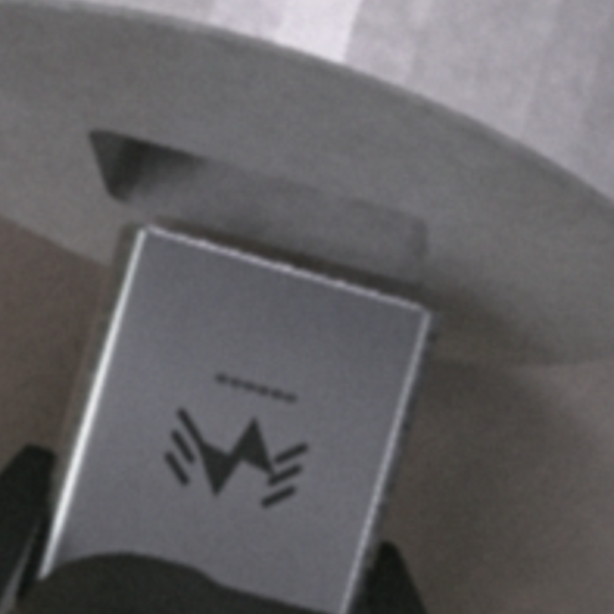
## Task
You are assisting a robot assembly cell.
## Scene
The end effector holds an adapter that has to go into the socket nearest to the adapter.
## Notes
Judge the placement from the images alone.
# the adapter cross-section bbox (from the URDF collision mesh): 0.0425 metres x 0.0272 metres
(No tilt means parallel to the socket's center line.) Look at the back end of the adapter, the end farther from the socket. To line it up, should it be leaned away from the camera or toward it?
Toward it
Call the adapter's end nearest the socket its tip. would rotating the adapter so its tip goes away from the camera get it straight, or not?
yes
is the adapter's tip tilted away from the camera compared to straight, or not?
no
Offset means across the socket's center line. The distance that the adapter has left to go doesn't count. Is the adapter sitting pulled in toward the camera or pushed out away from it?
Pushed out away from the camera, 6 mm.
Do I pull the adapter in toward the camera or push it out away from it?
Pull it in toward the camera, 6 mm.
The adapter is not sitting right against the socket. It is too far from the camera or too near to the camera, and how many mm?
Too far from the camera, by 6 mm.
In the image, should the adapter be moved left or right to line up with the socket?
Left
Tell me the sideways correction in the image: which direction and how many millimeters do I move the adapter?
Left, 5 mm
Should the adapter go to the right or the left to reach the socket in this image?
The left
